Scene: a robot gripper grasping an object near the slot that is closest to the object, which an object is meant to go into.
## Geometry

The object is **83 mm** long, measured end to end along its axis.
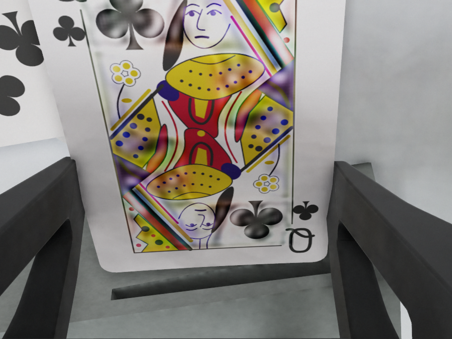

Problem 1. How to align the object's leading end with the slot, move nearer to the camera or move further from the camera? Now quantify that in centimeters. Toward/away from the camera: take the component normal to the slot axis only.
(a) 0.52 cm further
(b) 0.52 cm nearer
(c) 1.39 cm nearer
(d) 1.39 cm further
a
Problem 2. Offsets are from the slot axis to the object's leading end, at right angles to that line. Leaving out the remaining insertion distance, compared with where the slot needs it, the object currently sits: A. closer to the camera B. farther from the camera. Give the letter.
A
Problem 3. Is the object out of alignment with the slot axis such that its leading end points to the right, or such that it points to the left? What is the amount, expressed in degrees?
Left, 8°
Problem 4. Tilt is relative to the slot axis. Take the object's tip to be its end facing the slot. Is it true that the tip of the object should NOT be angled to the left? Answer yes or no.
yes
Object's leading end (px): (214, 266)
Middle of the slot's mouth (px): (223, 277)
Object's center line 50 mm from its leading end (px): (197, 96)
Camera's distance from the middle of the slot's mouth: 18.0 cm
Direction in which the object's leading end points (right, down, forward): [0.02, 0.71, 0.71]
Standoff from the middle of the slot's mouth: 1.08 cm
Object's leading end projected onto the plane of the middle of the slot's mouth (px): (223, 293)
